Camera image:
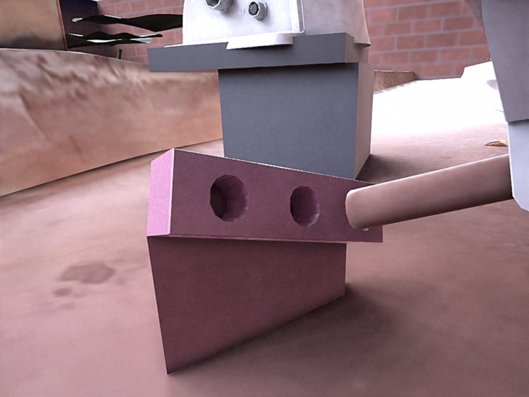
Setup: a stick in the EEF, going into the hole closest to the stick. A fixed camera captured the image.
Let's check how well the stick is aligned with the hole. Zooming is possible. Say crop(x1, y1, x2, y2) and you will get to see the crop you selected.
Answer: crop(240, 70, 520, 350)
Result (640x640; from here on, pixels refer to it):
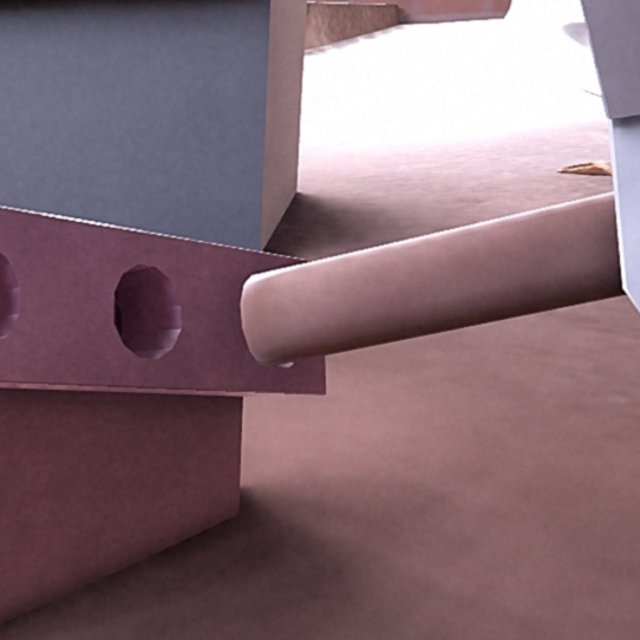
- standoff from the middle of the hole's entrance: 21.7 mm
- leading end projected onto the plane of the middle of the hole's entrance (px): (152, 332)
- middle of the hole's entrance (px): (148, 311)
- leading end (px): (261, 320)

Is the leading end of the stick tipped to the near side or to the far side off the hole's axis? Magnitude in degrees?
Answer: near side, 17.3°

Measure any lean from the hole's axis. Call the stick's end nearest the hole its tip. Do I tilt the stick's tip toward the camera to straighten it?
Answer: No.
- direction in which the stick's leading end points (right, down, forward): [-0.77, 0.16, 0.61]
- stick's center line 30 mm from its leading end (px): (515, 283)

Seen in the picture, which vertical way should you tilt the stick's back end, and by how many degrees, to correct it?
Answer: Down, 1.7°

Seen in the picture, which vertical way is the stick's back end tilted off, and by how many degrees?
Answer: Up, 1.7°
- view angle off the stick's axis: 65.5°

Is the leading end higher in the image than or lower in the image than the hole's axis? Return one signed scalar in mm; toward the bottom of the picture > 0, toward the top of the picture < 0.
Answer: 3.3
